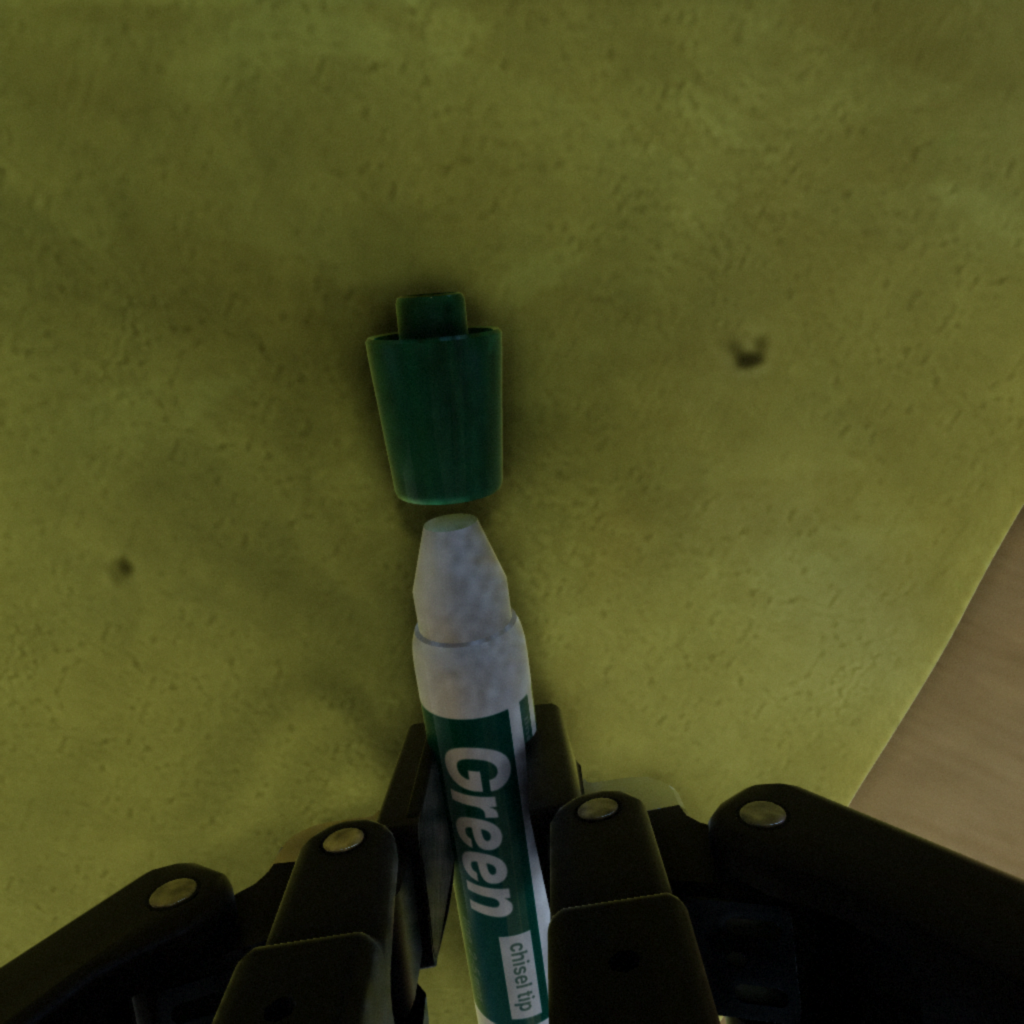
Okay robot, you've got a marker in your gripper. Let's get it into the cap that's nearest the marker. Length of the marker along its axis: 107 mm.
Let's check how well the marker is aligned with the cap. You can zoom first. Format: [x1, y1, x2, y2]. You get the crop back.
[320, 380, 660, 720]
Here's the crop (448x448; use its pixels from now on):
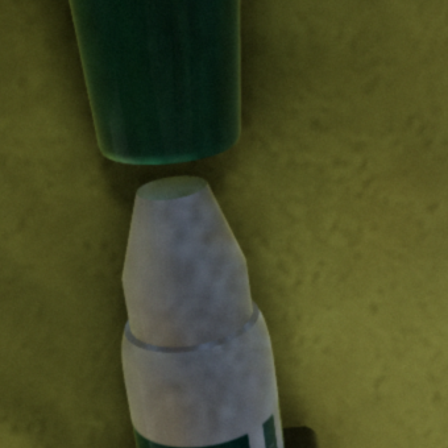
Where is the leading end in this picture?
(171, 187)
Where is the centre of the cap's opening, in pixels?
(170, 143)
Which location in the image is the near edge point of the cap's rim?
(172, 162)
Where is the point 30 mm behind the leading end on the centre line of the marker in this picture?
(207, 419)
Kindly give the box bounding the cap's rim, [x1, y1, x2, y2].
[105, 126, 235, 163]
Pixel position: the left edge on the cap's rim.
(105, 150)
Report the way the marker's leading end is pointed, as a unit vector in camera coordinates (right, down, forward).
[-0.12, -0.94, -0.31]
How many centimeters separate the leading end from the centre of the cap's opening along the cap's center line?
0.42 cm
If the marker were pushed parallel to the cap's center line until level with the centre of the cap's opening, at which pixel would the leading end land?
(167, 151)
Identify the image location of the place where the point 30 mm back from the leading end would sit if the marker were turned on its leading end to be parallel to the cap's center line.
(195, 421)
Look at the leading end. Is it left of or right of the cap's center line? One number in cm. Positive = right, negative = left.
-0.04
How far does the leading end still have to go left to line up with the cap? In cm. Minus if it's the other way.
-0.04
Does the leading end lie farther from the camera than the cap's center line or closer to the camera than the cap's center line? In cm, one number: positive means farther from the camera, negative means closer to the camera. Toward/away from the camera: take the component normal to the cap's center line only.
-0.30
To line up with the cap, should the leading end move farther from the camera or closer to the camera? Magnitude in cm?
farther, 0.30 cm
